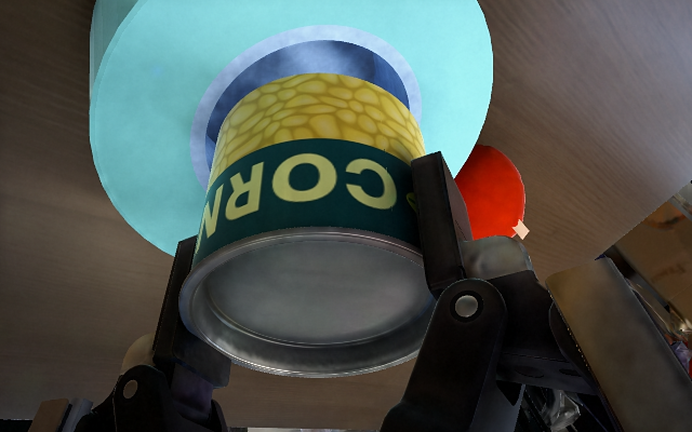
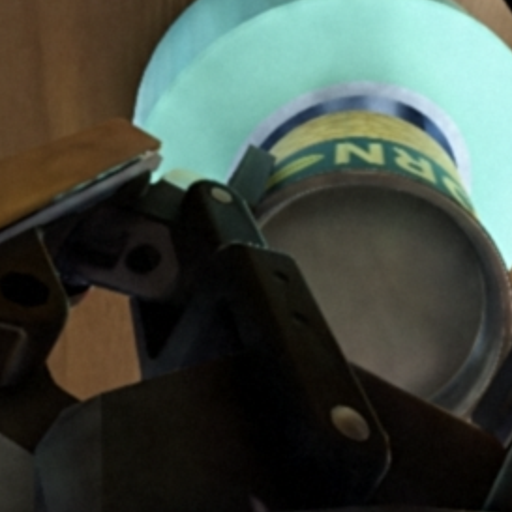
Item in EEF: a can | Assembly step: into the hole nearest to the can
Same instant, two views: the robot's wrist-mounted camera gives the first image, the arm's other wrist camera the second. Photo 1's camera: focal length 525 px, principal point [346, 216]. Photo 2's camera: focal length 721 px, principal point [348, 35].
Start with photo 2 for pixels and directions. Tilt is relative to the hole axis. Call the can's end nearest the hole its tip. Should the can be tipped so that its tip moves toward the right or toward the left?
Its tip should move toward the left.

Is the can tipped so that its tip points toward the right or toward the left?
Its tip points toward the right.

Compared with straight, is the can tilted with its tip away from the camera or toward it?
It's tilted with its tip away from the camera.
